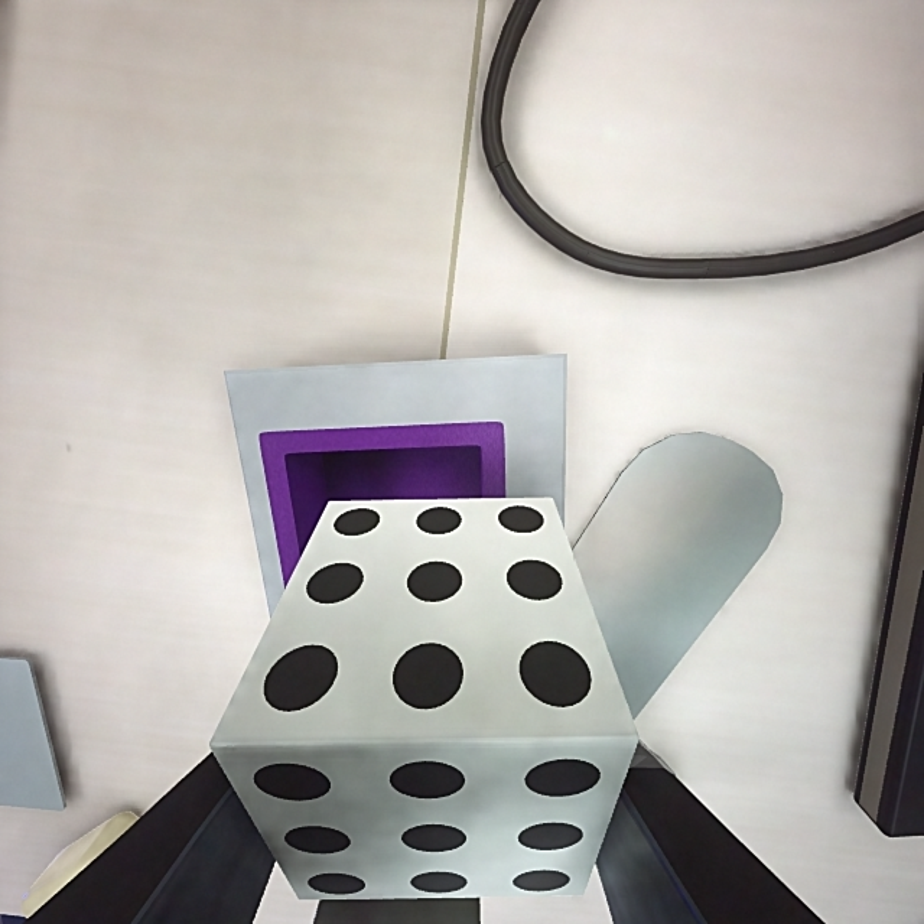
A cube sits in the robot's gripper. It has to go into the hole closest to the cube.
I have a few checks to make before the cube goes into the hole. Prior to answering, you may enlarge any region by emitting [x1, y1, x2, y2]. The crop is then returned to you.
[90, 330, 660, 900]
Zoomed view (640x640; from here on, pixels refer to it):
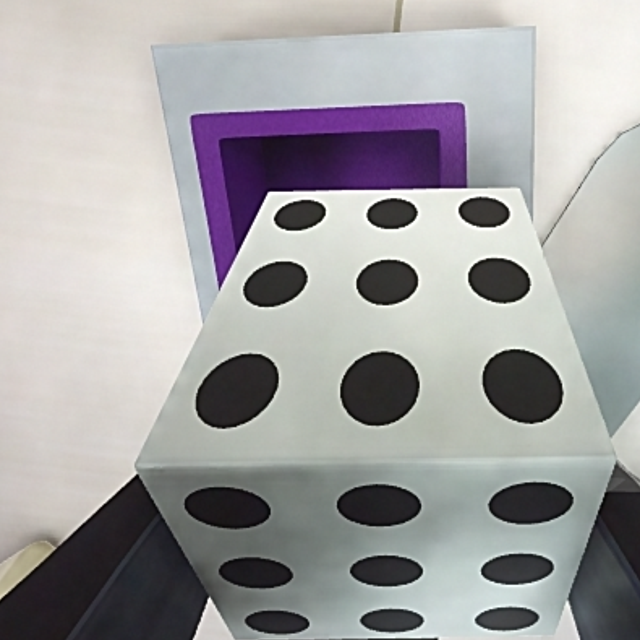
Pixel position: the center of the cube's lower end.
(398, 280)
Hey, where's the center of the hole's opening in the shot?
(338, 236)
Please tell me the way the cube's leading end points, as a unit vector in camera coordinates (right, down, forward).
[-0.01, -0.48, 0.88]
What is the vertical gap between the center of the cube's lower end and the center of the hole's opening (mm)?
16.6 mm
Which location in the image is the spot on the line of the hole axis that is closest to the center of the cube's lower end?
(326, 265)
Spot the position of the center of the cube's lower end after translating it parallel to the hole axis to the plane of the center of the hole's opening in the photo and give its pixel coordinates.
(402, 250)
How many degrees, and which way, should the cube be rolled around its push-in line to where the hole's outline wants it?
2° counterclockwise.
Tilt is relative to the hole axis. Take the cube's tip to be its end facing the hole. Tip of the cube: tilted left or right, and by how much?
Left by 5°
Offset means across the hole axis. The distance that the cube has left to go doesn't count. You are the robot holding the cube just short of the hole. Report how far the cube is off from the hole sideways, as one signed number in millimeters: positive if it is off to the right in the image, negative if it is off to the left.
+18.7 mm
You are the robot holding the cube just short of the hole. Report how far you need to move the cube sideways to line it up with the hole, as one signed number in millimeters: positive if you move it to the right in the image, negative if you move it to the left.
-18.7 mm
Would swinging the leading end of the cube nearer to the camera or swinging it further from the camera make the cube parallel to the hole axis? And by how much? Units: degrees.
further, 14°
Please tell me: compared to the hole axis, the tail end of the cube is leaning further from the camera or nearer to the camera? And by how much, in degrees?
further, 14°
